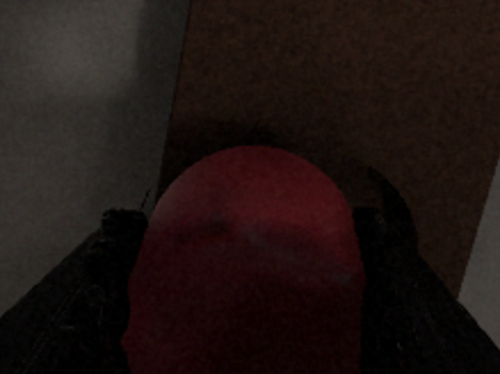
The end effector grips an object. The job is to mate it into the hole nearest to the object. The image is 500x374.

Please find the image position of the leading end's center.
(249, 269)
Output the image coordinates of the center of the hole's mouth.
(312, 266)
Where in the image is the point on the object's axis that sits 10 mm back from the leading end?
(245, 327)
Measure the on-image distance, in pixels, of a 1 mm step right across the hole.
7.0
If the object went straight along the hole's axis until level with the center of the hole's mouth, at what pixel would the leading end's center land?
(252, 220)
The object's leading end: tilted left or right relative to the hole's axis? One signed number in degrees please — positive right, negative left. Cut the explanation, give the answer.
1
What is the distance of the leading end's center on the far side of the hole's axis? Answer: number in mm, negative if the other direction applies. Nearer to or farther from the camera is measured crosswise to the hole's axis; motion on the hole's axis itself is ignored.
-7.5
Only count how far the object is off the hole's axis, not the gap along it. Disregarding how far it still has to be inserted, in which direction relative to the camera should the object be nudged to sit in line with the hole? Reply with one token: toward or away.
away
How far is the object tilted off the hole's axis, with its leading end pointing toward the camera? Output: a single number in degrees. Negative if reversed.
-1
